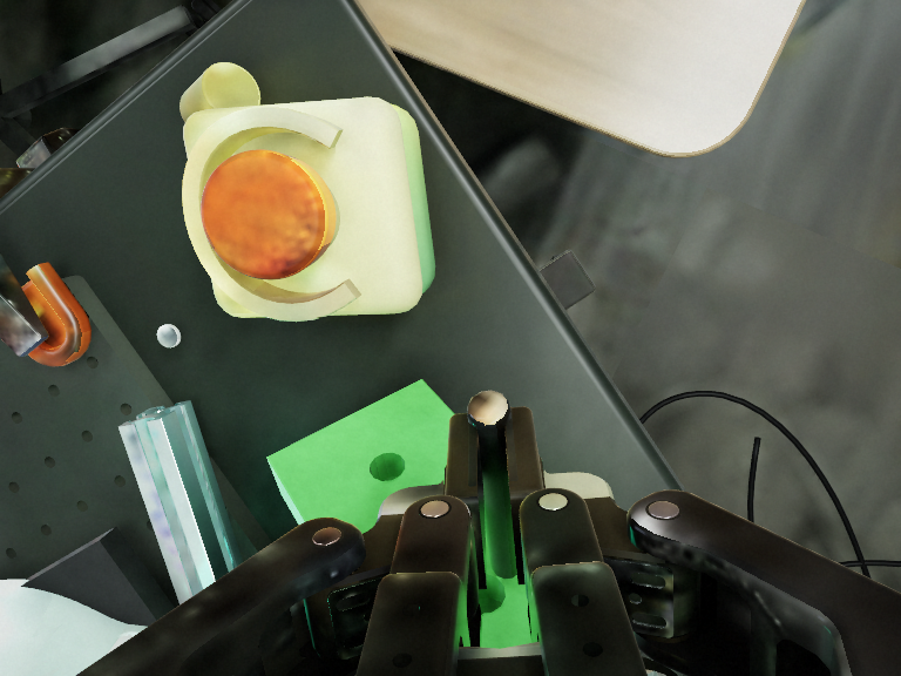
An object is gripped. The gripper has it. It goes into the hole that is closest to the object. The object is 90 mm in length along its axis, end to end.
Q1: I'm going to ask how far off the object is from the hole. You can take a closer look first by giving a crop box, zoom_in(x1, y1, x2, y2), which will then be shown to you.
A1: zoom_in(390, 450, 590, 650)
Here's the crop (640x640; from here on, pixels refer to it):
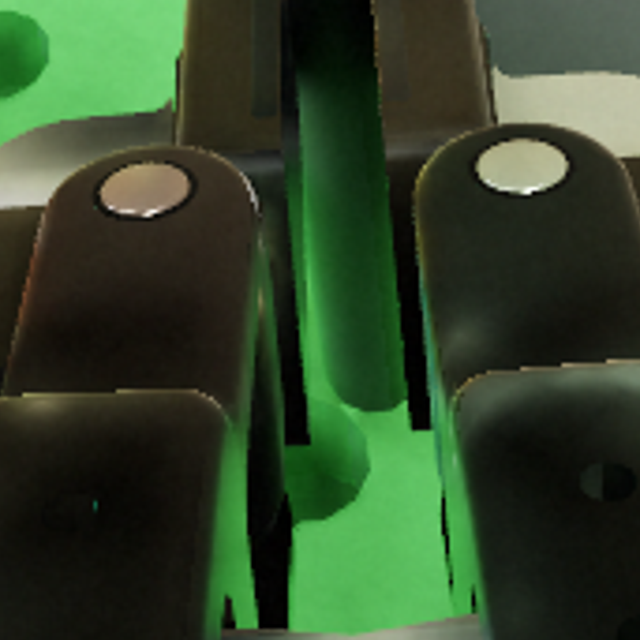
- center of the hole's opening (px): (300,459)
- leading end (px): (373,371)
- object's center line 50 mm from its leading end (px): (343,129)
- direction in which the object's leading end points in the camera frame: [0.11, 0.62, 0.77]
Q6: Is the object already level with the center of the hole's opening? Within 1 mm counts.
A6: no
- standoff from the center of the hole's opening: 5.6 mm
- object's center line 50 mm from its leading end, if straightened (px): (338,32)
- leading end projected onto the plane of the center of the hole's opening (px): (376,403)
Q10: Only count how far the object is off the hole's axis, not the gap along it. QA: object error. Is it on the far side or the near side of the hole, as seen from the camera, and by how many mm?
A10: Far side, 5.1 mm
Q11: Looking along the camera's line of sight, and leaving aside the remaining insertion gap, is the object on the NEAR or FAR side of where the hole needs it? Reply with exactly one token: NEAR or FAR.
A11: FAR
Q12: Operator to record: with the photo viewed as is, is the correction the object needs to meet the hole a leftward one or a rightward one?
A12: Leftward
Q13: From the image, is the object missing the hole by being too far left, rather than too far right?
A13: No
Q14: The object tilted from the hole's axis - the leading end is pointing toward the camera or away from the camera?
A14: away
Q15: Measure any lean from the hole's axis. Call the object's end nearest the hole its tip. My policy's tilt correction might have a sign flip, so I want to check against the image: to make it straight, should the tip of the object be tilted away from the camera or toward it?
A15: The tip should be tilted toward the camera.
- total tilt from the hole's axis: 11°
